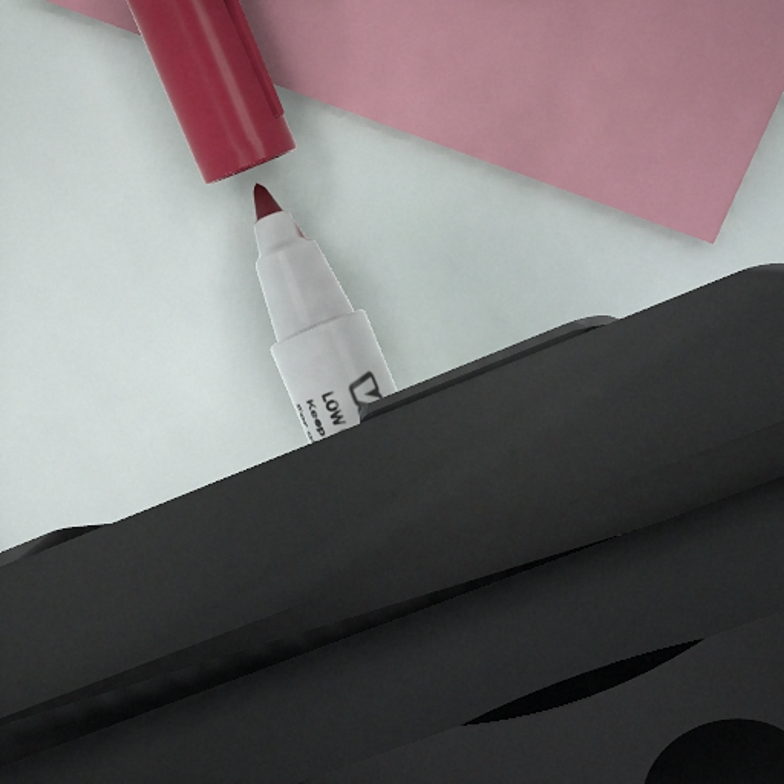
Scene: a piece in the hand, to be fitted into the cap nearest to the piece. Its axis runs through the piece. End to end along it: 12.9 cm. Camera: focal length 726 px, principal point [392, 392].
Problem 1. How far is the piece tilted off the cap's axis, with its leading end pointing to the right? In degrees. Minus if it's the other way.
1
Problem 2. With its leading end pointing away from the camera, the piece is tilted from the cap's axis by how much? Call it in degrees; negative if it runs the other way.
15
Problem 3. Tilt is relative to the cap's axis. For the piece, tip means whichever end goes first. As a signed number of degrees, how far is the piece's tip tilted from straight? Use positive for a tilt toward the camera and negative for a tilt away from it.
-15°
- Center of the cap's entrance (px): [251, 166]
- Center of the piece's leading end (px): [256, 182]
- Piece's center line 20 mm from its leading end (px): [304, 299]
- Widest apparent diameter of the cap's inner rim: 87 px
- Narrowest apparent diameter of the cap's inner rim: 3 px
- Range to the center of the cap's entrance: 12.2 cm
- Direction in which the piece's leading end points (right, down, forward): [-0.38, -0.92, -0.05]
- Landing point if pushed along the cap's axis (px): [249, 167]
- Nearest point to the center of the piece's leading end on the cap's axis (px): [258, 181]
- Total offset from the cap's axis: 0.4 mm
